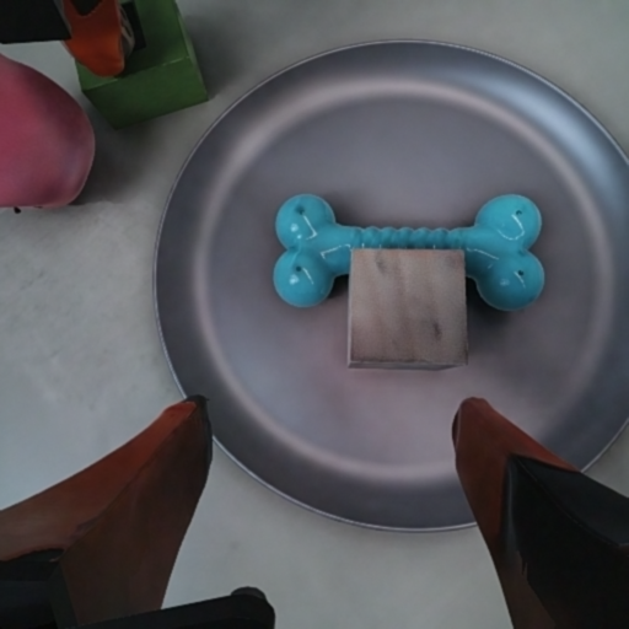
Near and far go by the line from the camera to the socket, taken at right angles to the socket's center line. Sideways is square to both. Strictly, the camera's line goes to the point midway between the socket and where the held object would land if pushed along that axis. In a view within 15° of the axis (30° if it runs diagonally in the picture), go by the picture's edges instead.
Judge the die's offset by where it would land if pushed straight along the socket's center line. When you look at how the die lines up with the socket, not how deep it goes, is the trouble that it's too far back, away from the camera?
No

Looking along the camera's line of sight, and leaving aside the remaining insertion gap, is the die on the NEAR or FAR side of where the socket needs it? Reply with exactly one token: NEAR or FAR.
NEAR

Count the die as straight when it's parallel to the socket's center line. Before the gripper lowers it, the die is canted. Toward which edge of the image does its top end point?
Left
